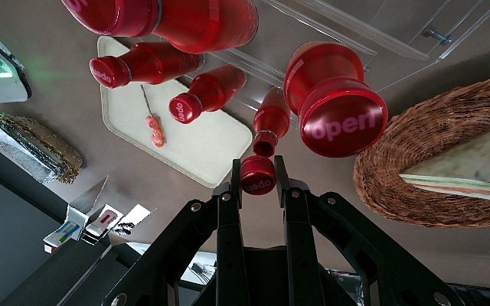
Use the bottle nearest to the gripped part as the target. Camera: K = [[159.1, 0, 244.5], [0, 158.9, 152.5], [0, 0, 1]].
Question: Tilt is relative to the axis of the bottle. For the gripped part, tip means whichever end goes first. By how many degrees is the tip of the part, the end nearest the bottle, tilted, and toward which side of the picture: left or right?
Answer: 13° to the left

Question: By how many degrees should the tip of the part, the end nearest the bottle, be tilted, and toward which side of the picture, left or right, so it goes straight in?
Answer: 13° to the right

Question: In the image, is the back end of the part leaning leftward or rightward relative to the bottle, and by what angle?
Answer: Rightward, 13°

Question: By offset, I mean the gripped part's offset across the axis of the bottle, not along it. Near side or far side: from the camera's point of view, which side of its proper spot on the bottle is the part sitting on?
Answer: Near side
